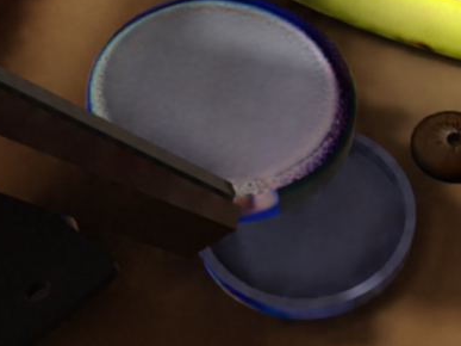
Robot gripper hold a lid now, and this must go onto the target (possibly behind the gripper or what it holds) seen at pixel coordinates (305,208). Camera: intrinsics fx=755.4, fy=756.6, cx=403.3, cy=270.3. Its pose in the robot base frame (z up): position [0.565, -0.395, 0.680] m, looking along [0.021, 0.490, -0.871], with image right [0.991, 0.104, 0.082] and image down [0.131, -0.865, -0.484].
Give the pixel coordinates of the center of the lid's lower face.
(227, 111)
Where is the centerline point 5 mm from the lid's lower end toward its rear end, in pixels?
(226, 94)
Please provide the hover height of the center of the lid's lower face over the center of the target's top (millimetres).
20
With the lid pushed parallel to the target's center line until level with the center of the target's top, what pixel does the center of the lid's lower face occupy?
(239, 176)
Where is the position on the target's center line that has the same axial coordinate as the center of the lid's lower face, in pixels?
(301, 146)
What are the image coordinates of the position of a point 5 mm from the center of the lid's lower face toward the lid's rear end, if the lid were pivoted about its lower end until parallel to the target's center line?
(224, 92)
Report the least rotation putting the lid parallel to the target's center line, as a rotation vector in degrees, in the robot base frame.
[-2, -5, 0]
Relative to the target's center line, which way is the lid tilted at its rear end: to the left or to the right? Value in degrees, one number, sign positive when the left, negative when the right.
-4
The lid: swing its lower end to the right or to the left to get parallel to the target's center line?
right
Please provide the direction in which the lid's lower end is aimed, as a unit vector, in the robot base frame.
[-0.08, 0.04, -1.00]
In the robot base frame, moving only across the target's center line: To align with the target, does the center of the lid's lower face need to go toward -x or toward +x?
+x
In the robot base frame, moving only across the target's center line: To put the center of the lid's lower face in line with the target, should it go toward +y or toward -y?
-y
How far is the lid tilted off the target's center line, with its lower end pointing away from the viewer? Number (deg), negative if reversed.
+3
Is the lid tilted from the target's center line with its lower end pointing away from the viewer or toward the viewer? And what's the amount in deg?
3° away
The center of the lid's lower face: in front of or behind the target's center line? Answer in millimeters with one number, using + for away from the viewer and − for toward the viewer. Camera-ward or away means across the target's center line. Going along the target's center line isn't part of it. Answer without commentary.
+9
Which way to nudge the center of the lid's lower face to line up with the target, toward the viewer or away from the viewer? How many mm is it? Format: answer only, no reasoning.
9 mm toward
